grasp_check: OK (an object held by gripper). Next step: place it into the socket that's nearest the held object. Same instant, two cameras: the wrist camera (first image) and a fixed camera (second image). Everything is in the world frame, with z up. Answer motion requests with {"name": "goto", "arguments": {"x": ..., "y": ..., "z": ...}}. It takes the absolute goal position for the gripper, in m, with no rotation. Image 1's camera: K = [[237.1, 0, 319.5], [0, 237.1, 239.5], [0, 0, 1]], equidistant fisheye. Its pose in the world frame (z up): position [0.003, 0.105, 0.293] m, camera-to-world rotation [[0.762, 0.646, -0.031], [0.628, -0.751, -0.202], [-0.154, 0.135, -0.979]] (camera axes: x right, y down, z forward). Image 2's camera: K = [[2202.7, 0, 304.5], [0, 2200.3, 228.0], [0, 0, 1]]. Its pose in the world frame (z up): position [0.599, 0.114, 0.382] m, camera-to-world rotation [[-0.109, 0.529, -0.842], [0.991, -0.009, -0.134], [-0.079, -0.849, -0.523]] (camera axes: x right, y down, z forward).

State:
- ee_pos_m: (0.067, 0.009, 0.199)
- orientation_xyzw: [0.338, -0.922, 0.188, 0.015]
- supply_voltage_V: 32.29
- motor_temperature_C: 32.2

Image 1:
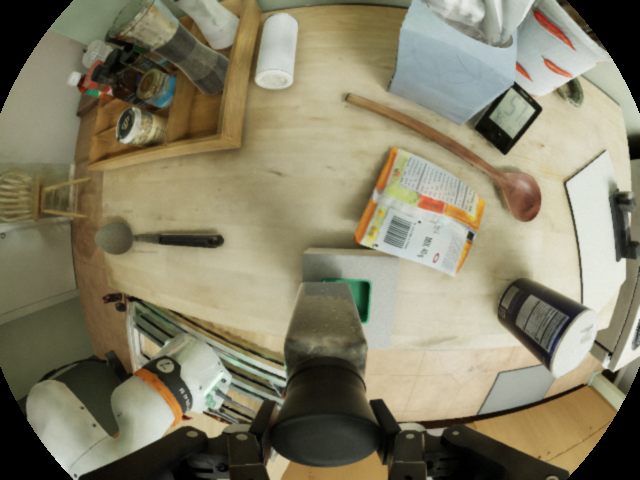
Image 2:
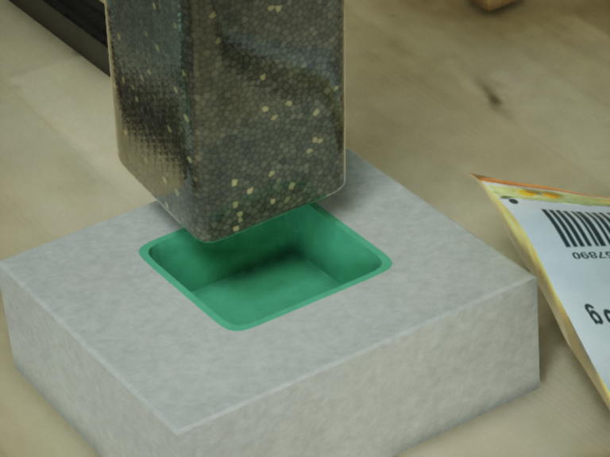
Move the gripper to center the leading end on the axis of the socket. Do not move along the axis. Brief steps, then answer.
Now at (0.067, 0.009, 0.199)
Move by (0.019, 0.011, 0.000)
x: 0.067 + 0.019 = 0.086
y: 0.009 + 0.011 = 0.020
z: 0.199 + 0.000 = 0.199
So: {"name": "goto", "arguments": {"x": 0.086, "y": 0.020, "z": 0.199}}
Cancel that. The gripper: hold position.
{"name": "goto", "arguments": {"x": 0.067, "y": 0.009, "z": 0.199}}
